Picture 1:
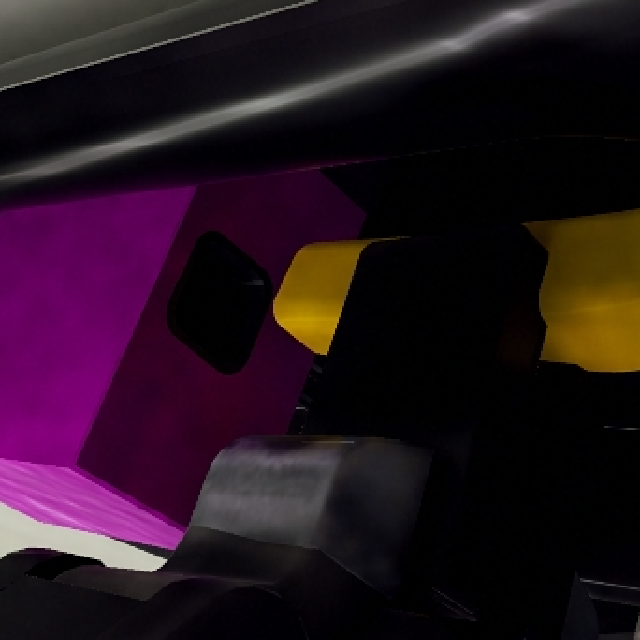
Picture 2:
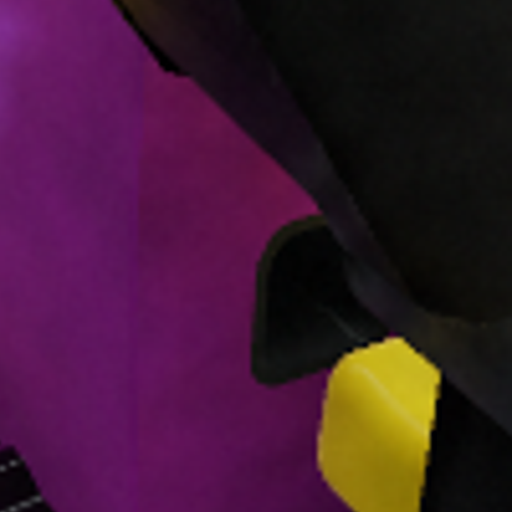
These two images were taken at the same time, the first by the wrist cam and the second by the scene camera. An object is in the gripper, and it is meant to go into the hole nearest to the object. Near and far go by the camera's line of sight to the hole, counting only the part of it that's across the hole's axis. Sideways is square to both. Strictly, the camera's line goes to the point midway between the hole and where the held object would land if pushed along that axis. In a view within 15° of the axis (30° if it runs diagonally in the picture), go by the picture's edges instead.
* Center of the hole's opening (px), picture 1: (221, 303)
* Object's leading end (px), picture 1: (299, 301)
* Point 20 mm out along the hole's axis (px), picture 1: (336, 299)
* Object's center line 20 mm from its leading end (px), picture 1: (426, 296)
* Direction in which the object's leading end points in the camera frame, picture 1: [-0.70, 0.06, 0.71]
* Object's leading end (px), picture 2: (362, 387)
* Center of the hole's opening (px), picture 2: (329, 292)
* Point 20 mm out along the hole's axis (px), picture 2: (484, 419)
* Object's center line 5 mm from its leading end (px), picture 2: (401, 421)
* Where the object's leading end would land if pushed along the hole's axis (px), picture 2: (291, 326)
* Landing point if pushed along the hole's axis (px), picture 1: (246, 302)
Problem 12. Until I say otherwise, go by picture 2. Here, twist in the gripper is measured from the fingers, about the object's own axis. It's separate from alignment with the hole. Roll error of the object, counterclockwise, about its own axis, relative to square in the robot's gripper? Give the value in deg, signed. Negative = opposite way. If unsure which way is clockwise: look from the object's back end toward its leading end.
-2
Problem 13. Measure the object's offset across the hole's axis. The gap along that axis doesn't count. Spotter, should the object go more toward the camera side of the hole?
No
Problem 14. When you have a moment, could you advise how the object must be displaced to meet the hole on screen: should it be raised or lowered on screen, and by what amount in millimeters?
Raised, 4.1 mm
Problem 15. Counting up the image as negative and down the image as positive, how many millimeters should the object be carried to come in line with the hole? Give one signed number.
-4.1 mm
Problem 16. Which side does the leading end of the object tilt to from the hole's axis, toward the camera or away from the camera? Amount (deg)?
0 degrees
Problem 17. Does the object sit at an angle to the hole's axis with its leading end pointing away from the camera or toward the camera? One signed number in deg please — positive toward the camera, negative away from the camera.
0
